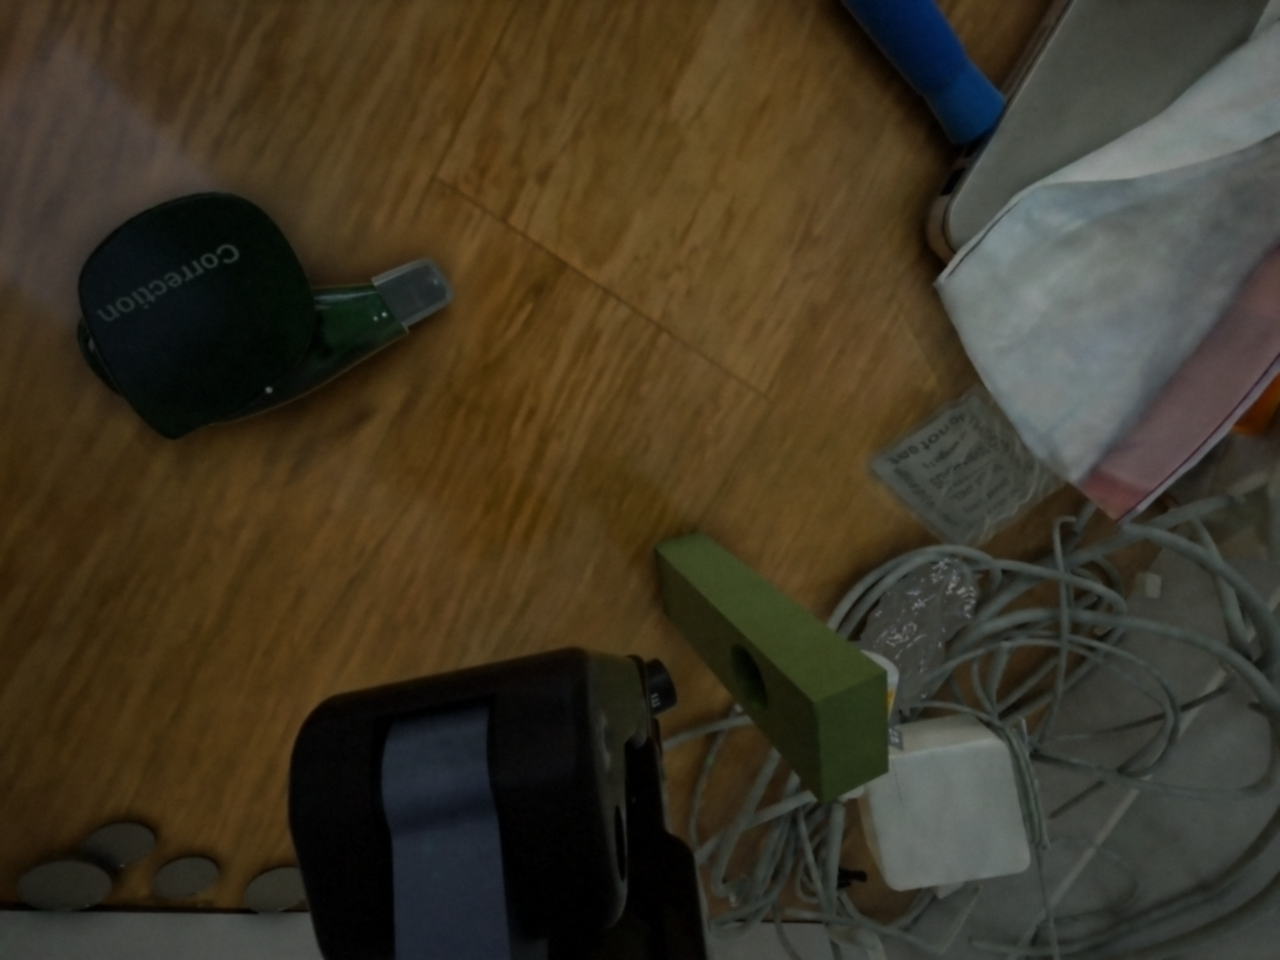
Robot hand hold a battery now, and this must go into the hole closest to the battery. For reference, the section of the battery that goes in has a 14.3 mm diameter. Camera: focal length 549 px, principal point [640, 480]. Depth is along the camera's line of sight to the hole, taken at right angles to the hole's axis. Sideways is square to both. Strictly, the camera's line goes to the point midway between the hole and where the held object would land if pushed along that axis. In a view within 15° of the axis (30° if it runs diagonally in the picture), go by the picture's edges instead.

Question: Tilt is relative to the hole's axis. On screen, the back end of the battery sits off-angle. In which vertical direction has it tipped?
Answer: Down
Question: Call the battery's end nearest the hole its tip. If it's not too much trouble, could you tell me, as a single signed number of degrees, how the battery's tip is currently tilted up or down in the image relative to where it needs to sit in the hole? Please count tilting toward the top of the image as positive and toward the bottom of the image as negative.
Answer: +3°
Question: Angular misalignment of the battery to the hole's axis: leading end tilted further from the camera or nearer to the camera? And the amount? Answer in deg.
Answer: 2° further
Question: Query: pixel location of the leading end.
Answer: [666, 681]
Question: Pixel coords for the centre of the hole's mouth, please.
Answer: [748, 677]
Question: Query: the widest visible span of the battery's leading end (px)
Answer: 53
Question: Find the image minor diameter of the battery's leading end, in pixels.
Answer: 13
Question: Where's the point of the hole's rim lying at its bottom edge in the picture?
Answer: [762, 711]
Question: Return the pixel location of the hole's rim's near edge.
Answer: [760, 673]
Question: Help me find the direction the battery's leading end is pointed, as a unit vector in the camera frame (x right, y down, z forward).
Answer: [0.90, -0.29, 0.33]
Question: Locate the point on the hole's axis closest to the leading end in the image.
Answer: [675, 706]
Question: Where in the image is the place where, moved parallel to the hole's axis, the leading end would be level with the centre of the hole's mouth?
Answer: [738, 653]
